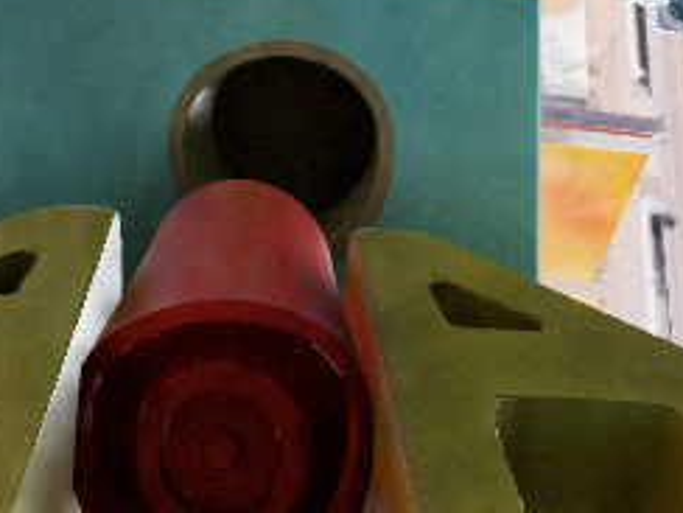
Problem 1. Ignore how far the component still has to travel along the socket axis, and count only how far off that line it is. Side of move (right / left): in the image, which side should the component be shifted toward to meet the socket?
Right
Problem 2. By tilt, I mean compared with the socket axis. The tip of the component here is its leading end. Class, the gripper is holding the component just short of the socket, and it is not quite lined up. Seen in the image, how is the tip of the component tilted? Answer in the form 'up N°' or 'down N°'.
up 3°
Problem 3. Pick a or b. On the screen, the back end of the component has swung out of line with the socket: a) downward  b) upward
a
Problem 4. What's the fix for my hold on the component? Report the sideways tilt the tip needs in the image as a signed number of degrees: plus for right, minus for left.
4°
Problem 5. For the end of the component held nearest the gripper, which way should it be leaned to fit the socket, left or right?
left
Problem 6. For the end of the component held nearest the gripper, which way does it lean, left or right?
right
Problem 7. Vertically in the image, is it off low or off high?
Low
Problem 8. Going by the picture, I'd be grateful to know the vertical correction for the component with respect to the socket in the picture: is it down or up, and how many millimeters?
Up, 9.0 mm
